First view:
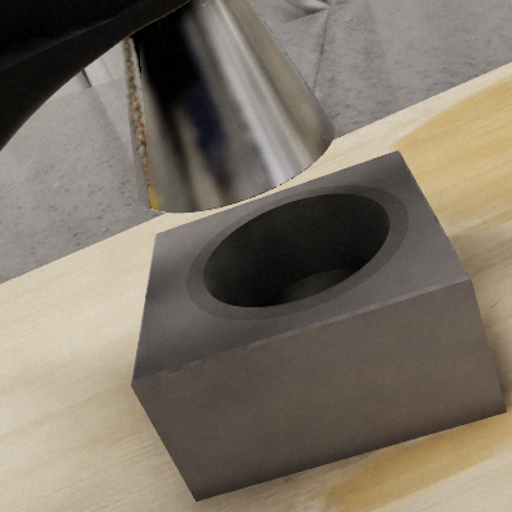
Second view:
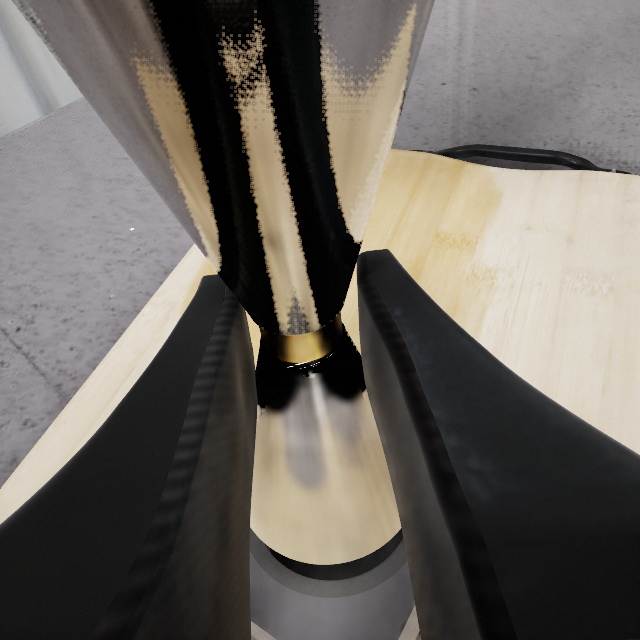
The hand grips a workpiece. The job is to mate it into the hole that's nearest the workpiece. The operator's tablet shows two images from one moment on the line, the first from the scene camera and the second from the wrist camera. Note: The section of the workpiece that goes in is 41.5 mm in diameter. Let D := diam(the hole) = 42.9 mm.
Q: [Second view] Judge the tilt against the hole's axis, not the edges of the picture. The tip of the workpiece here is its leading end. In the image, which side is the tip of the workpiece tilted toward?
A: Left

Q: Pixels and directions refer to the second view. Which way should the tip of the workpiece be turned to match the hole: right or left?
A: Right

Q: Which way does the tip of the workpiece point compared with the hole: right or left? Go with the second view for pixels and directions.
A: Left

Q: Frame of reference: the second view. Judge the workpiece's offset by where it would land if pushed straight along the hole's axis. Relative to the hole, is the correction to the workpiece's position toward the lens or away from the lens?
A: Away from the lens
